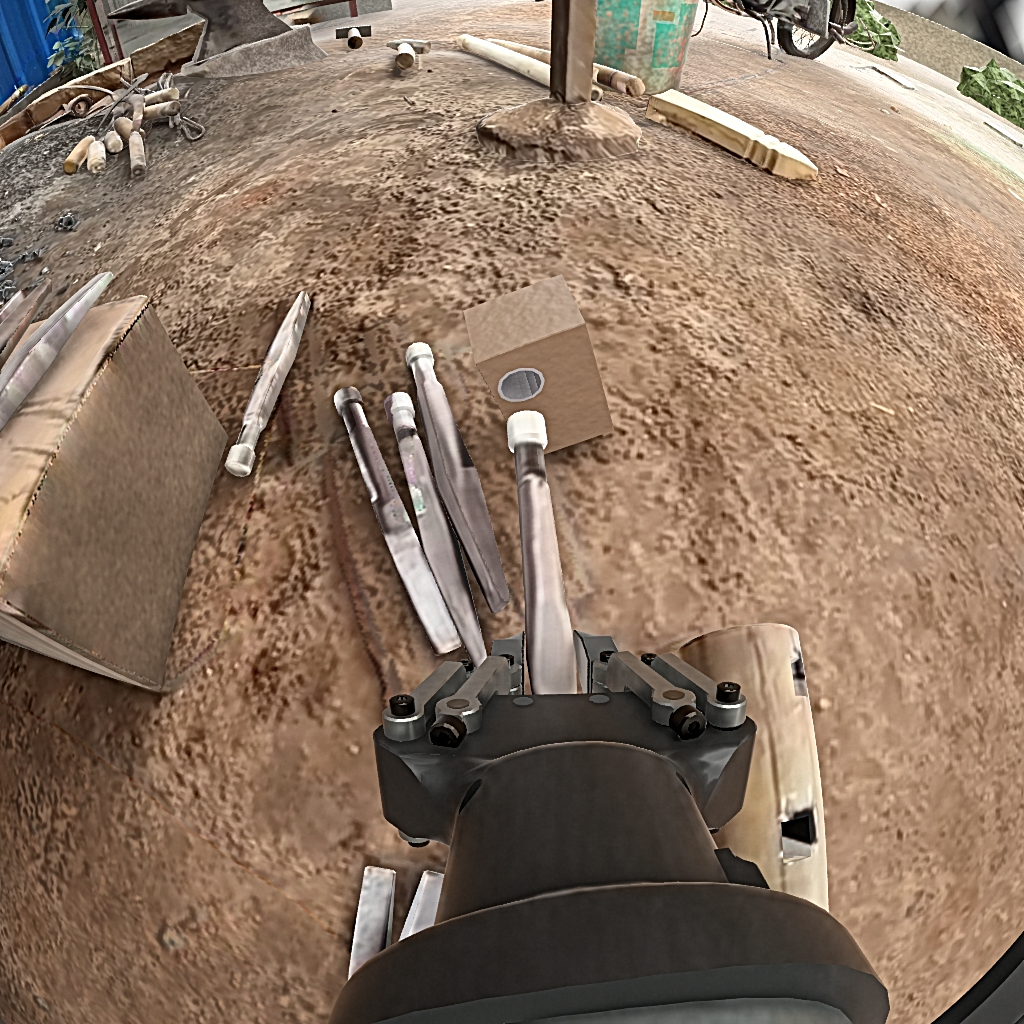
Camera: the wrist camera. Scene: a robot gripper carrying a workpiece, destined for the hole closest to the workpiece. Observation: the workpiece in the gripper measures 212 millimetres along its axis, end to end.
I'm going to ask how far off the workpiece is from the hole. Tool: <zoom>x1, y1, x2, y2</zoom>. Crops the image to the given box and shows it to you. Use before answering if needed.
<zoom>450, 340, 640, 530</zoom>
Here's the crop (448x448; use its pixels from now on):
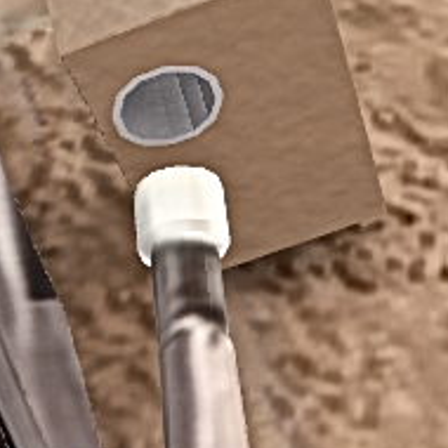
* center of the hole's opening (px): (167, 106)
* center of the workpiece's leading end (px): (177, 188)
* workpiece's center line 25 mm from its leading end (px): (187, 279)
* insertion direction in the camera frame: [-0.19, -0.83, 0.52]
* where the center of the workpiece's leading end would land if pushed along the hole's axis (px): (160, 126)
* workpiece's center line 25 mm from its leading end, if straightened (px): (201, 273)
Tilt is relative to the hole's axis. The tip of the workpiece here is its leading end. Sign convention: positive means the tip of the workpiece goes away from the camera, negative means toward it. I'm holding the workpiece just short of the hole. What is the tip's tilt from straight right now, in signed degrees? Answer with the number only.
-2
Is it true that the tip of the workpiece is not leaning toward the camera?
No
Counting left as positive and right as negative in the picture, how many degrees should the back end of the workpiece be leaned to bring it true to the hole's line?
-8°
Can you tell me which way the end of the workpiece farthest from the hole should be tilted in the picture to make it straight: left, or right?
Right
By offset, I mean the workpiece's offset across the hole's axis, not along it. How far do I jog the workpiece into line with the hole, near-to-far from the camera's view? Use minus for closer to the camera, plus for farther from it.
-6 mm
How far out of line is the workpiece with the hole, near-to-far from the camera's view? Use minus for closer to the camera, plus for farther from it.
+6 mm
